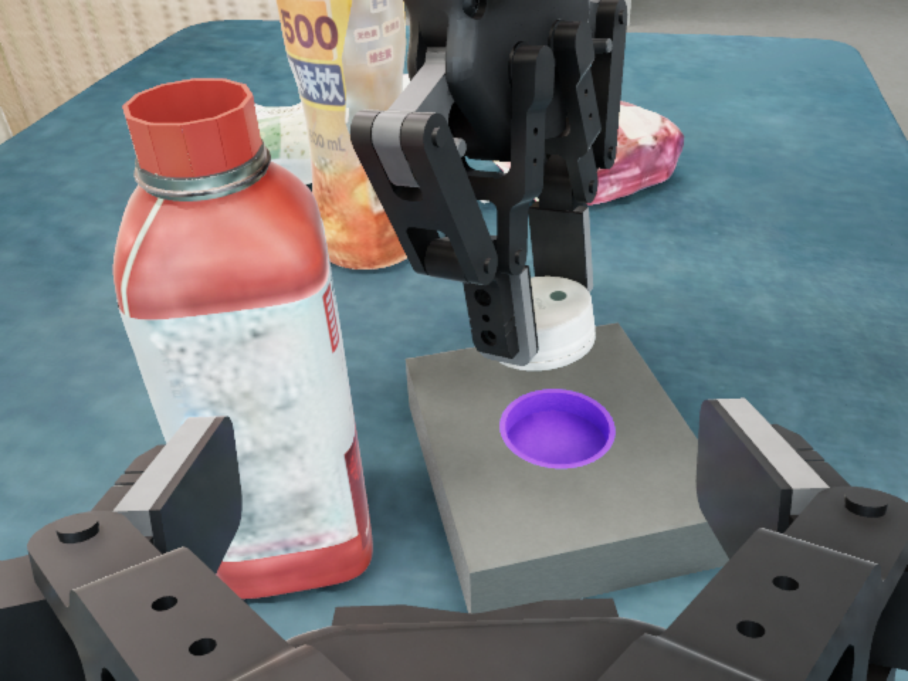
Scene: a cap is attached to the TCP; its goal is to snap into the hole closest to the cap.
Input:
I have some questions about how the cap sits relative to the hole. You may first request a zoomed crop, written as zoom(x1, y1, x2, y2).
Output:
zoom(390, 240, 660, 510)
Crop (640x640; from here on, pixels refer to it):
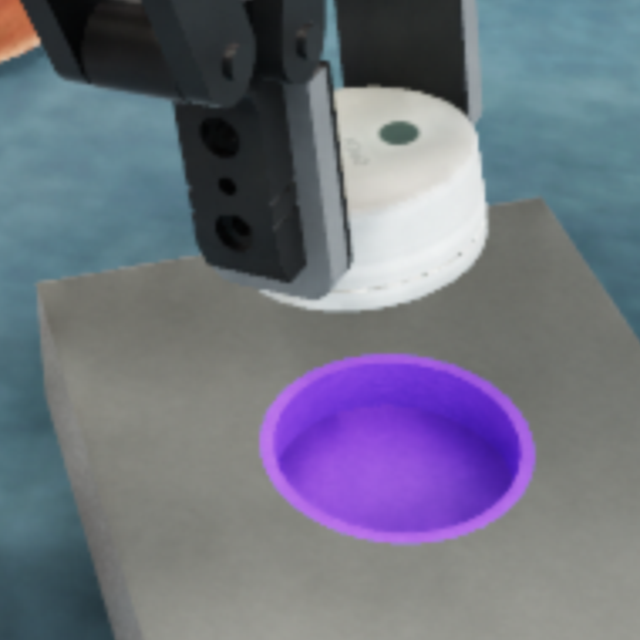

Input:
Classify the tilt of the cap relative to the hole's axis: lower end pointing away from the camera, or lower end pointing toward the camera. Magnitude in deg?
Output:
Toward, 5°

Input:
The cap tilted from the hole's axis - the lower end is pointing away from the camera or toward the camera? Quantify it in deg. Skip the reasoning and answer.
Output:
Toward, 5°

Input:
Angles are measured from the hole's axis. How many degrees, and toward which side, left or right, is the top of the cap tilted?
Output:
8 degrees, left

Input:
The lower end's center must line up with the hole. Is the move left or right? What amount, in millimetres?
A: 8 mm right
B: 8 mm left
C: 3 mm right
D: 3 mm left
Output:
A
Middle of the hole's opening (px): (396, 443)
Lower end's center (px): (360, 240)
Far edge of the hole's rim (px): (399, 362)
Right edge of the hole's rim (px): (521, 451)
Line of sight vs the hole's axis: 47°
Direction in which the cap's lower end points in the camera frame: [0.16, 0.84, 0.52]
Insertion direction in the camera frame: [0.03, 0.79, 0.61]

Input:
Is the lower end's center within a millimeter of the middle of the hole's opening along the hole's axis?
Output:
No
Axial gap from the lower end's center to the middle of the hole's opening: 43 mm
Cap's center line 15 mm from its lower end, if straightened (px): (363, 164)
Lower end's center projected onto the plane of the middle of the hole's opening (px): (351, 435)
